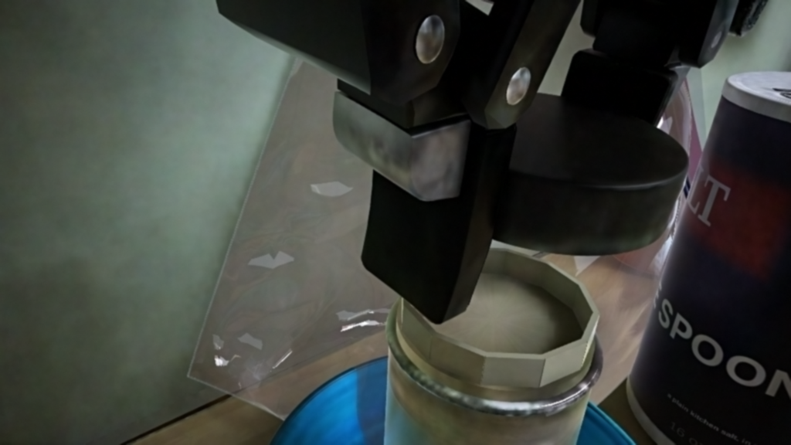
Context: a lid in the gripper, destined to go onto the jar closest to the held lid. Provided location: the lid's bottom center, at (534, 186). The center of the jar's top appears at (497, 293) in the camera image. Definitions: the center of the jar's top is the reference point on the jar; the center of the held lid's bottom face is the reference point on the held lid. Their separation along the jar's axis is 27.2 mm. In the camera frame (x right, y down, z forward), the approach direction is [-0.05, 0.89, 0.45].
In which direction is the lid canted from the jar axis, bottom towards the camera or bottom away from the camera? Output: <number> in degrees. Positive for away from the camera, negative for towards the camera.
2.6
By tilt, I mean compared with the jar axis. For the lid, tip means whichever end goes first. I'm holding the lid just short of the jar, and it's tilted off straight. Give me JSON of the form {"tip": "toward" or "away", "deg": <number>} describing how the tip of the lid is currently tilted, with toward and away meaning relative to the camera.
{"tip": "away", "deg": 2.6}
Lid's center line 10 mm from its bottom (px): (545, 139)
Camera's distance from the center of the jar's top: 12.3 cm
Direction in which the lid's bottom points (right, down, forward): [-0.09, 0.86, 0.50]
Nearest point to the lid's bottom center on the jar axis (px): (515, 182)
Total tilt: 4.2°
